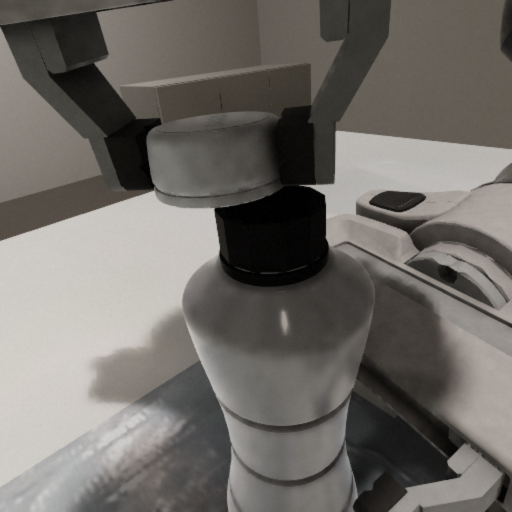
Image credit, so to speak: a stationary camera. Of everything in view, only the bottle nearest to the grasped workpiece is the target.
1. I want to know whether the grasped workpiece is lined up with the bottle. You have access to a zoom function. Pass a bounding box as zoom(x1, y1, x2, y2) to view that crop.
zoom(80, 60, 380, 360)
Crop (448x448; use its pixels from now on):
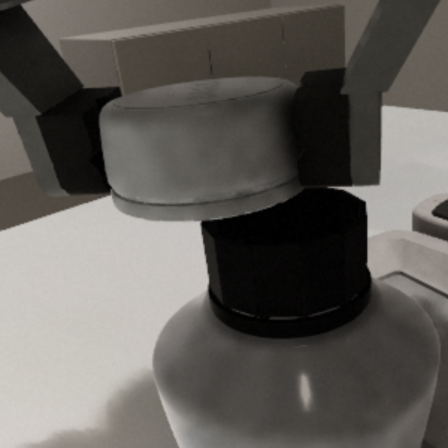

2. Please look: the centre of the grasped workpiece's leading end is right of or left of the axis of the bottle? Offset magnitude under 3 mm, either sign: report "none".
Left

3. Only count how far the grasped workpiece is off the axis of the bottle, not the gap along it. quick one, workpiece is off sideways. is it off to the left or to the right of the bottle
to the left

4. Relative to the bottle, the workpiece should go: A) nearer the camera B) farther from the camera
A

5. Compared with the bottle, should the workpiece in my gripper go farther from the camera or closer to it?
It should go closer to the camera.

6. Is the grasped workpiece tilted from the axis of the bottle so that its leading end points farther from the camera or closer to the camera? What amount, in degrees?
2 deg closer

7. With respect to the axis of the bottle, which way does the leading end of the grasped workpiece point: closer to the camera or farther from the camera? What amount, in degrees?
2 deg closer

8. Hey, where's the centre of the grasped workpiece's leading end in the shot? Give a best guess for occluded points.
(213, 187)

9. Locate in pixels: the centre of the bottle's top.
(283, 212)

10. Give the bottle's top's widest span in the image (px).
166

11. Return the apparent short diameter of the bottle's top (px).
61

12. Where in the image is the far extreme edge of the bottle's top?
(277, 185)

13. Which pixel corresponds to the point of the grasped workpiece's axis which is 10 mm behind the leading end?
(205, 138)

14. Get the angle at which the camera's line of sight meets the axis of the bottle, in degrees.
69

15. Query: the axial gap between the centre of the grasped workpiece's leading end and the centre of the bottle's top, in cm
0.60

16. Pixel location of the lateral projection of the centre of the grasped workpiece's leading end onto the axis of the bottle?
(281, 184)

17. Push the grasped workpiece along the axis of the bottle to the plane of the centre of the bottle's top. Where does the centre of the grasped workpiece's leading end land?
(216, 214)

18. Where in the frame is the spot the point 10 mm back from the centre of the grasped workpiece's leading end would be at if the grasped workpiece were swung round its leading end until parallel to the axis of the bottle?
(206, 138)

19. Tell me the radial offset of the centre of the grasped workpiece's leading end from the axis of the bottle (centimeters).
1.42
